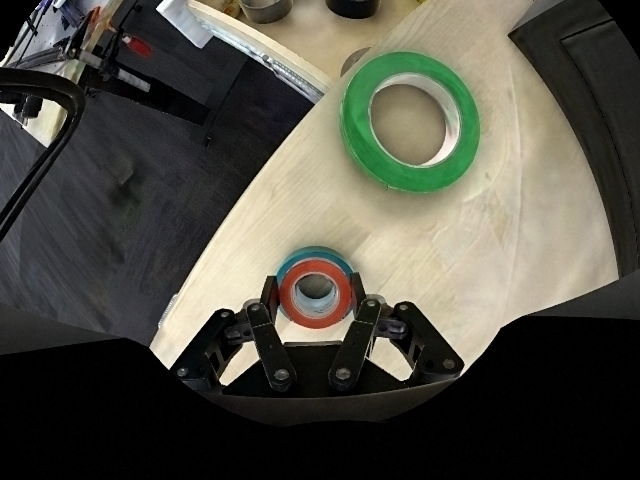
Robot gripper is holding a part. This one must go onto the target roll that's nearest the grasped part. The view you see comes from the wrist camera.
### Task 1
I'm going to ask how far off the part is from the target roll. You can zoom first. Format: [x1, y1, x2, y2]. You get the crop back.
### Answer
[240, 200, 410, 370]
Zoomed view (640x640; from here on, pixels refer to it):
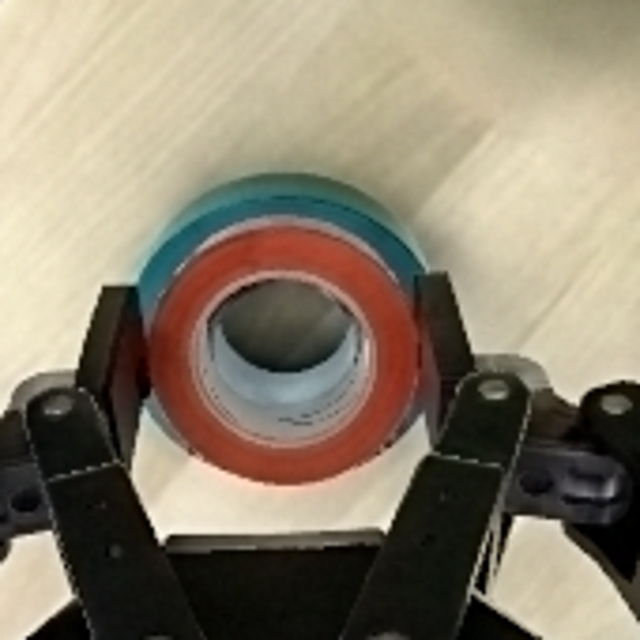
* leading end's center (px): (284, 335)
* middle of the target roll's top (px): (284, 350)
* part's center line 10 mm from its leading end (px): (283, 347)
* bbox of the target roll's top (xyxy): [124, 197, 446, 484]
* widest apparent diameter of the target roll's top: 322 px
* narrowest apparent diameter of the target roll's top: 285 px
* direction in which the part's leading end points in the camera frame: [0.00, -0.04, 1.00]
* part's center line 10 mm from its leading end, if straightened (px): (283, 357)
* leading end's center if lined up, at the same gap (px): (283, 369)
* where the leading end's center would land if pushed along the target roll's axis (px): (285, 318)
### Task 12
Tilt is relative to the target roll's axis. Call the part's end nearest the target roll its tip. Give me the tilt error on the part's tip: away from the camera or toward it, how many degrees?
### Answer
Away from the camera, 12°
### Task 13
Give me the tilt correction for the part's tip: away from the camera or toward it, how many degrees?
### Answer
Toward the camera, 12°
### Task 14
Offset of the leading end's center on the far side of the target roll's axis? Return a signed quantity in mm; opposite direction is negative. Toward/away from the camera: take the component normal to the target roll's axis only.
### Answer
-8
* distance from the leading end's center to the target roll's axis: 8 mm
